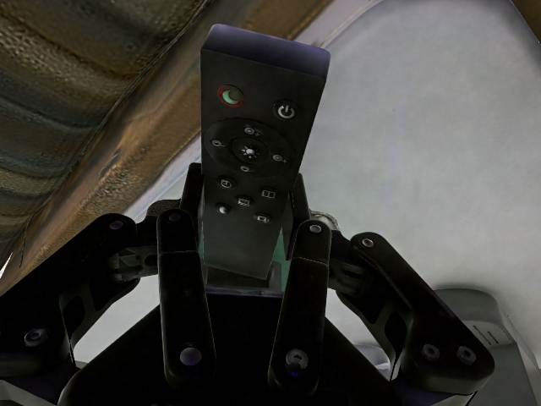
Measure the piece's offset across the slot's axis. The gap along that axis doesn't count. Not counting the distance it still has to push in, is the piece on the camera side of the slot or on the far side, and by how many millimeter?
On the far side, 6.5 mm.
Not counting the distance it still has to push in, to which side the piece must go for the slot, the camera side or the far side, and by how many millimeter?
To the camera side, 6.5 mm.
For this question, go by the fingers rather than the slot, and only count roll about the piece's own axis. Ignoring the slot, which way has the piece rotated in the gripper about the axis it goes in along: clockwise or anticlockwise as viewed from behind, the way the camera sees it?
clockwise
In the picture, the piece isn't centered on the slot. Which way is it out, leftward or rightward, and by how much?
Leftward, 2.9 mm
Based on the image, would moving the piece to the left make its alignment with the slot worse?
Yes
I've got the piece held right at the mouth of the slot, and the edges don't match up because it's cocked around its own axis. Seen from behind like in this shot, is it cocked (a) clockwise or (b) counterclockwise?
a
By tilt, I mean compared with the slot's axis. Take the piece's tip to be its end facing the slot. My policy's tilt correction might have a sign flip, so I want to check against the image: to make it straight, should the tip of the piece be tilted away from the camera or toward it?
The tip should be tilted toward the camera.
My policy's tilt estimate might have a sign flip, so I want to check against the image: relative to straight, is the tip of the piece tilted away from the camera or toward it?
The tip is tilted away from the camera.
